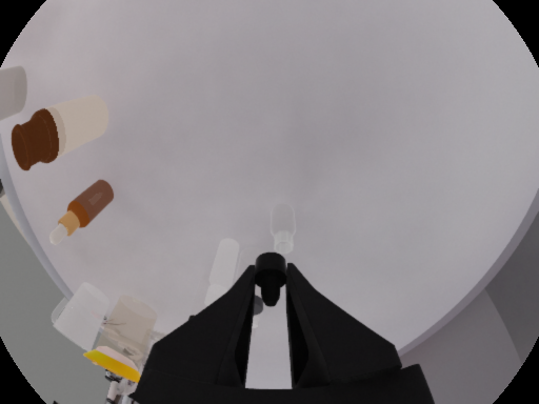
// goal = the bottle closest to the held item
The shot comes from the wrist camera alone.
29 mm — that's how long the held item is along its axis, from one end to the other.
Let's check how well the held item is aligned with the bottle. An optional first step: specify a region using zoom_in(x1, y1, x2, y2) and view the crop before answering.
zoom_in(190, 170, 340, 320)
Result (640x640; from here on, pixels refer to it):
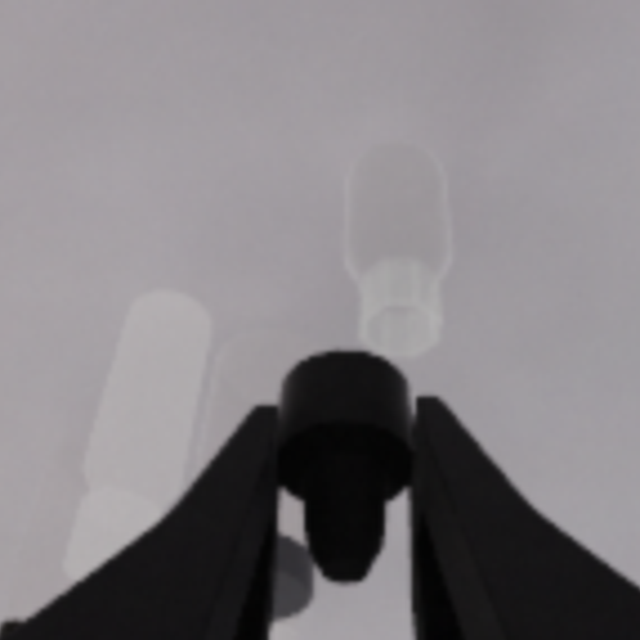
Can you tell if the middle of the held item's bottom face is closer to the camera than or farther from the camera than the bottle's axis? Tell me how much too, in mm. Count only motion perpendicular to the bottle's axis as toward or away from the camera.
7.7 mm closer
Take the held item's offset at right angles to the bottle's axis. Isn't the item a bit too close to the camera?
Yes
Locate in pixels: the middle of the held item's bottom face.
x=344, y=397
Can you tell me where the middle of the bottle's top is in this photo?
x=399, y=329
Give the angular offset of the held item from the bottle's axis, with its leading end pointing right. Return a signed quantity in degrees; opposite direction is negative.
-1
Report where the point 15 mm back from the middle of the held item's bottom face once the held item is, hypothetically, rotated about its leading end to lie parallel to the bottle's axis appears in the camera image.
x=341, y=483
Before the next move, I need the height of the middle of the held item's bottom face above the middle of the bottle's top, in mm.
21.6
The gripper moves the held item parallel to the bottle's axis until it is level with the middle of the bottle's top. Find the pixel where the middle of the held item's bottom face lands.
x=348, y=294
